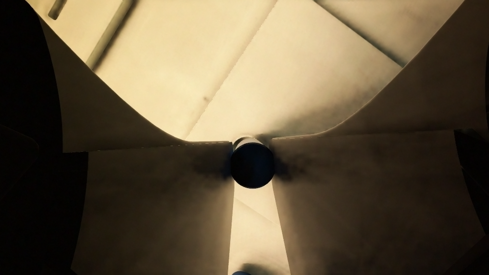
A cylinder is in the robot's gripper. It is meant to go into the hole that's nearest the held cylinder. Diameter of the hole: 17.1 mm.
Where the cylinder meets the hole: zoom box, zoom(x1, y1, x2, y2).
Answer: zoom(190, 110, 290, 210)
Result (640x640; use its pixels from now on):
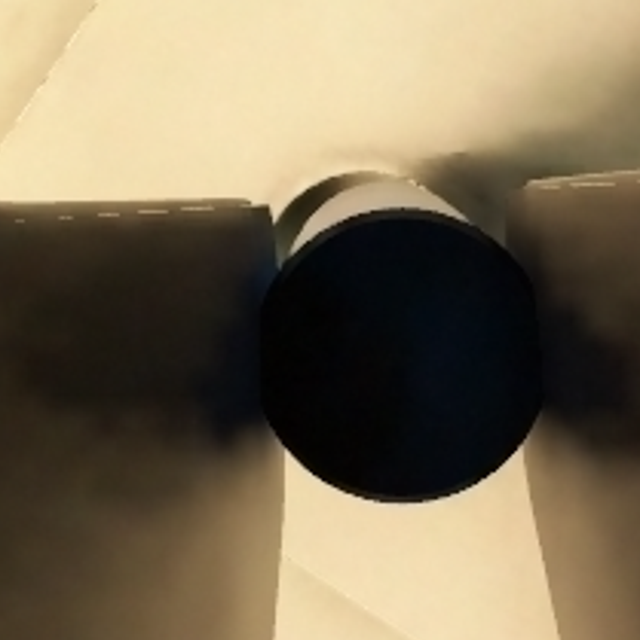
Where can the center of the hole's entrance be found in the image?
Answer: (366, 274)
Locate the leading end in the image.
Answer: (385, 277)
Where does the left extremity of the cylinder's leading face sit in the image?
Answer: (289, 277)
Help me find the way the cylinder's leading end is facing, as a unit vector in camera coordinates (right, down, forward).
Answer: [0.00, -0.03, 1.00]
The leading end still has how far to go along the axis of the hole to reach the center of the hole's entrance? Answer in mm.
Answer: Unclear from nearly end-on: about 0 to 9 mm. A look from the side would settle it.
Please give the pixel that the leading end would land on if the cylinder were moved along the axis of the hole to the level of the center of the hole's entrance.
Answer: (384, 271)
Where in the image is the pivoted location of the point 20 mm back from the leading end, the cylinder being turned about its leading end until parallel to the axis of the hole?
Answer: (396, 329)
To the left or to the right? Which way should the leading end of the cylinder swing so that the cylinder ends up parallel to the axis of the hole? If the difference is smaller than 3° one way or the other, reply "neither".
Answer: neither
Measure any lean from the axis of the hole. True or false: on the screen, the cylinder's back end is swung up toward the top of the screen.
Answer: True
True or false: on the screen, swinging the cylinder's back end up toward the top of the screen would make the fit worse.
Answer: True
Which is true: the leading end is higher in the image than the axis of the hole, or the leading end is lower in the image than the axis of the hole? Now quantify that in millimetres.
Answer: 0 mm
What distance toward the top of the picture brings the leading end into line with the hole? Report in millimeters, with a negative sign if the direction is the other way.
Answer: 0
